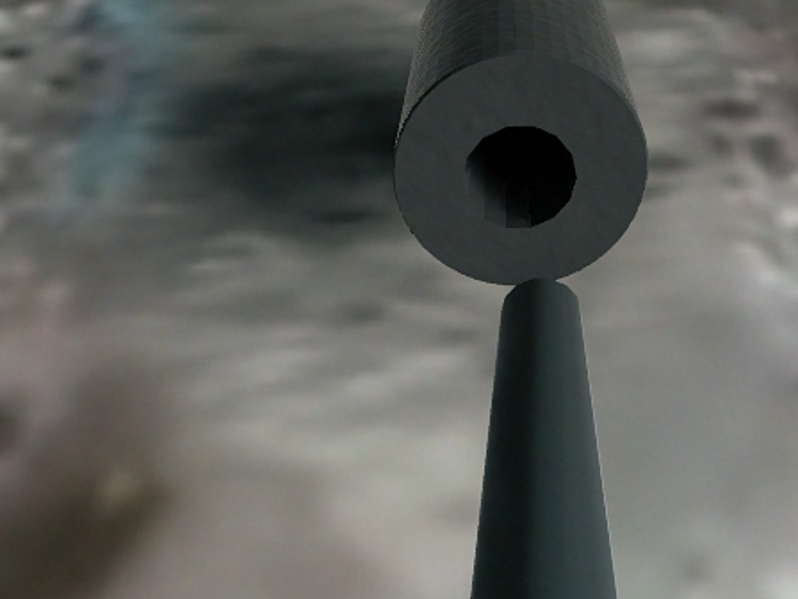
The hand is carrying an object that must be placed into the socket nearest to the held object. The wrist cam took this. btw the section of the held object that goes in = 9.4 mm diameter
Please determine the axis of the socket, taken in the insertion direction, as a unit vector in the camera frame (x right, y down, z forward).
[0.07, -0.59, 0.80]
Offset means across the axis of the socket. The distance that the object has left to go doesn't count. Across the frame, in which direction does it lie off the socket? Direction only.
right
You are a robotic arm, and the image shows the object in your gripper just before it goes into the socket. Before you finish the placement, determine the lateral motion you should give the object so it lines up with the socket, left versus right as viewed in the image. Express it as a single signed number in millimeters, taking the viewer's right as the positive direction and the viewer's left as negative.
-2 mm
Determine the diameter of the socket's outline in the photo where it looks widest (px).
114 px
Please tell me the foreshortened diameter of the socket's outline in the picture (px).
102 px
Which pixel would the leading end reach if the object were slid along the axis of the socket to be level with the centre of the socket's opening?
(532, 181)
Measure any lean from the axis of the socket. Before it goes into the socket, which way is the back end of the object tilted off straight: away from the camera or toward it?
The back end is tilted 4° away from the camera.
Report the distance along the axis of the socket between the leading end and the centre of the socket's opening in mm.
28 mm
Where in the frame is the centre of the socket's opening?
(519, 178)
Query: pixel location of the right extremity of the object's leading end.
(581, 308)
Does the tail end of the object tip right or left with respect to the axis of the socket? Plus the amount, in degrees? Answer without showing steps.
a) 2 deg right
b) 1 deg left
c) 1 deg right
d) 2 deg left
d
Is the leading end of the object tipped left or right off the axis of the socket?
Right
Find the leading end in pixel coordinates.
(540, 310)
